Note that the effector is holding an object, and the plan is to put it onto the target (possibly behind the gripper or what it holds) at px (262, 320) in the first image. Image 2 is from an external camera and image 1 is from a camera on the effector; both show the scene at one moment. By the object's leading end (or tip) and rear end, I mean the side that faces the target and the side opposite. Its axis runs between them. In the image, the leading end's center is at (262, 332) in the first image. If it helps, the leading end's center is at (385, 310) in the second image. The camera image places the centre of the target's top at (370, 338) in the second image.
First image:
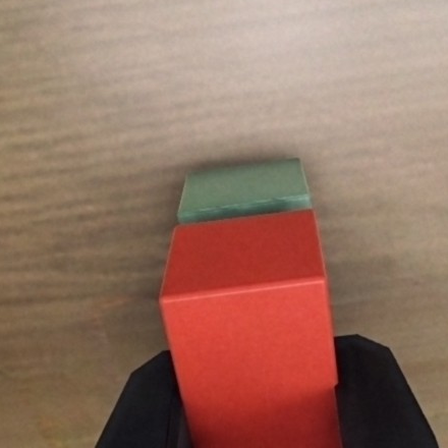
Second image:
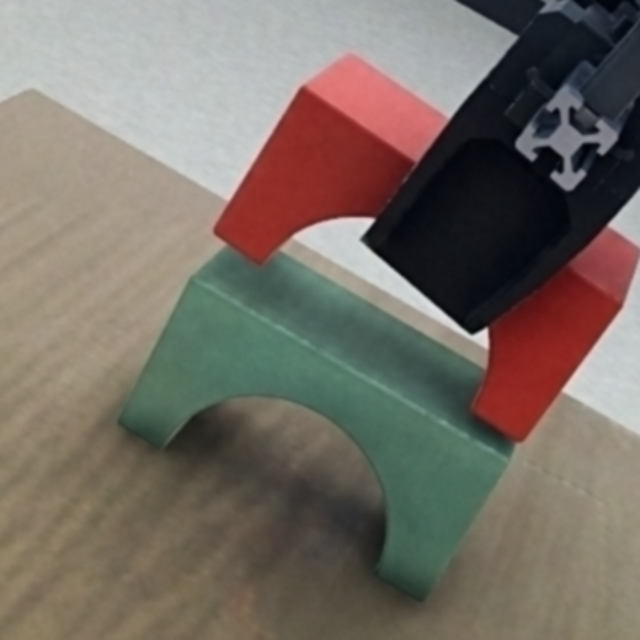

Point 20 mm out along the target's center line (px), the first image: (264, 366)
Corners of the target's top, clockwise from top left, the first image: (175, 212), (311, 192), (339, 415), (218, 433)
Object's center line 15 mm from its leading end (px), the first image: (263, 373)
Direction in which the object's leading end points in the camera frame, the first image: [-0.05, -0.42, 0.91]
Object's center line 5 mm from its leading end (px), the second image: (400, 287)
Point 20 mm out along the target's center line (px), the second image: (425, 239)
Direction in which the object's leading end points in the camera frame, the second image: [-0.51, 0.78, 0.36]
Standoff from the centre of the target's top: 5.7 mm
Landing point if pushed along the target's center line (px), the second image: (369, 338)
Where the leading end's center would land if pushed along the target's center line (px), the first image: (261, 320)
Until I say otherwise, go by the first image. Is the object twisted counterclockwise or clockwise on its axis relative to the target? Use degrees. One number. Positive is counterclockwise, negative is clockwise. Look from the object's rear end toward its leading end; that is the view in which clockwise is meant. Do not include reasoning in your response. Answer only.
0
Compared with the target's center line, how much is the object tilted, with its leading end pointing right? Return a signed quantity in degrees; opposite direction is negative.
1
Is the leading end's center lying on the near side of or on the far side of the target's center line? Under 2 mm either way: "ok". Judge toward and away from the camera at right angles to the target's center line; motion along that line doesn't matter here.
ok
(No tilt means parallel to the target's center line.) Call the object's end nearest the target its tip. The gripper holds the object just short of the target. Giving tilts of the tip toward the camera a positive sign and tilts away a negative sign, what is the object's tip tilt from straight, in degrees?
+5°
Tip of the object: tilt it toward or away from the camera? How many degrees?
Away, 5°
